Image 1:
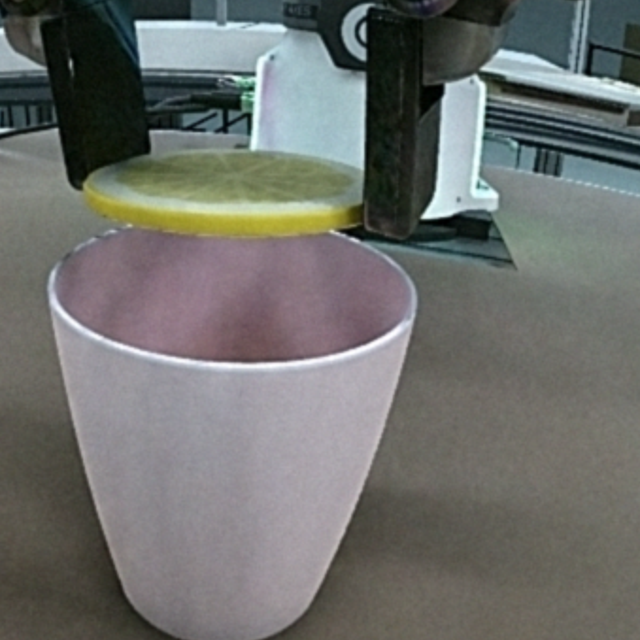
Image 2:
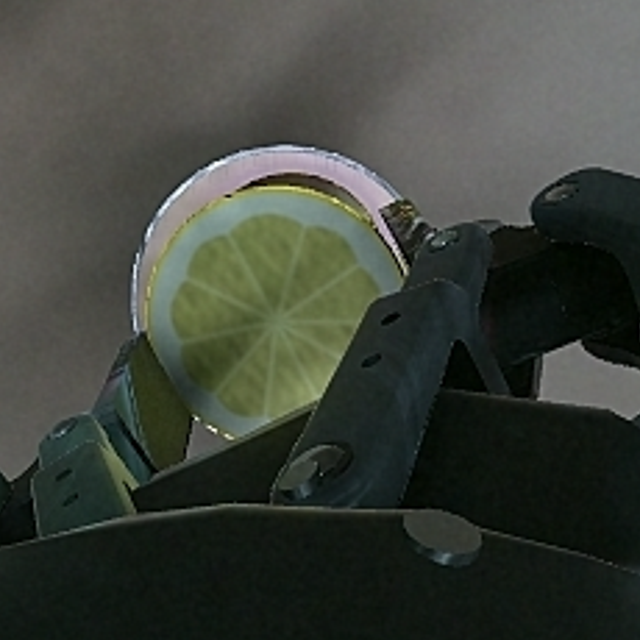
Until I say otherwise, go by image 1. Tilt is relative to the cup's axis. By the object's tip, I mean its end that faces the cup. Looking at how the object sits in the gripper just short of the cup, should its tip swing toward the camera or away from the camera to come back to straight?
Its tip should swing 3° away from the camera.
